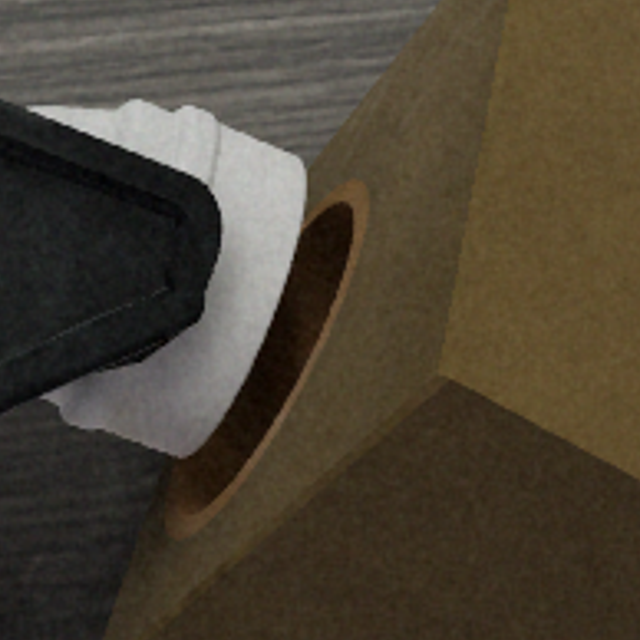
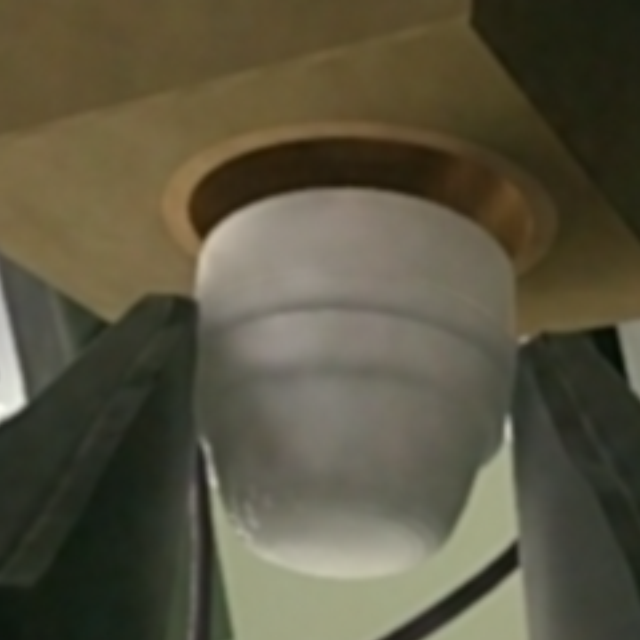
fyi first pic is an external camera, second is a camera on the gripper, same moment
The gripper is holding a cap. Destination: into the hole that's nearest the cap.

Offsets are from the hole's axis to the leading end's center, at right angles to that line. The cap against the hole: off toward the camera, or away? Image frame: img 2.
away
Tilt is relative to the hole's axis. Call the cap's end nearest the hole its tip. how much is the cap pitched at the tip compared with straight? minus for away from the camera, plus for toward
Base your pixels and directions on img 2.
-7°
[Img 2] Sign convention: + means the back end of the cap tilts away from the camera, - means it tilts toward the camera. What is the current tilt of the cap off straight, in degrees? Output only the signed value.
-7
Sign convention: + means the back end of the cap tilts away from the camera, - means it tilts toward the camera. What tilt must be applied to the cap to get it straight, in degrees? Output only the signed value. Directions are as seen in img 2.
+7
